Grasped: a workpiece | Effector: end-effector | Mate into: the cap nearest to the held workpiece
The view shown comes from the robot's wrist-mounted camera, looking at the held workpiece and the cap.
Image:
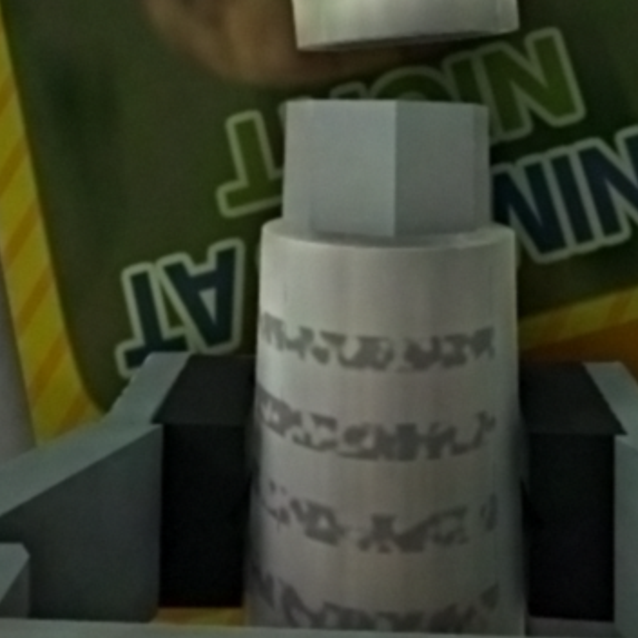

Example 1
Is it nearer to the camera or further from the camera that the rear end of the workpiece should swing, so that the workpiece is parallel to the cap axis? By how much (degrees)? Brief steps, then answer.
If it were straight, the workpiece would be seen about 93° from end-on
It's seen about 88° from end-on
Its rear end leans 93 - 88 = 5° nearer to the camera, so its leading end points further from the camera
=> 5 degrees further

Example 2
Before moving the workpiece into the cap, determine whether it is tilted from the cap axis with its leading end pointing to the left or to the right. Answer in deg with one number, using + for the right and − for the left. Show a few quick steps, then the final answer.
Leading end at (387, 103)
50 mm back along its center line: (383, 582)
If it were straight, that would be at (430, 551)
The difference has a component of 46.9 px to the left
At about 9.18 px/mm, that's 46.9 / 9.18 = 5.1 mm
Its rear end leans asin(5.1 / 50) = 6° that way, so its leading end points to the right
=> 6

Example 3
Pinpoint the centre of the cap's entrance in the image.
(407, 40)

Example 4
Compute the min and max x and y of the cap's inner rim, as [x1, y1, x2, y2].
[312, 30, 504, 49]

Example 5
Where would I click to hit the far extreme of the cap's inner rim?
(406, 44)

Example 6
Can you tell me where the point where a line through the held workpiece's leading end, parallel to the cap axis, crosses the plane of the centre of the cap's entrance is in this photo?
(382, 40)

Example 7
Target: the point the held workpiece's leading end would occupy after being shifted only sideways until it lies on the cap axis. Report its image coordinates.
(413, 98)
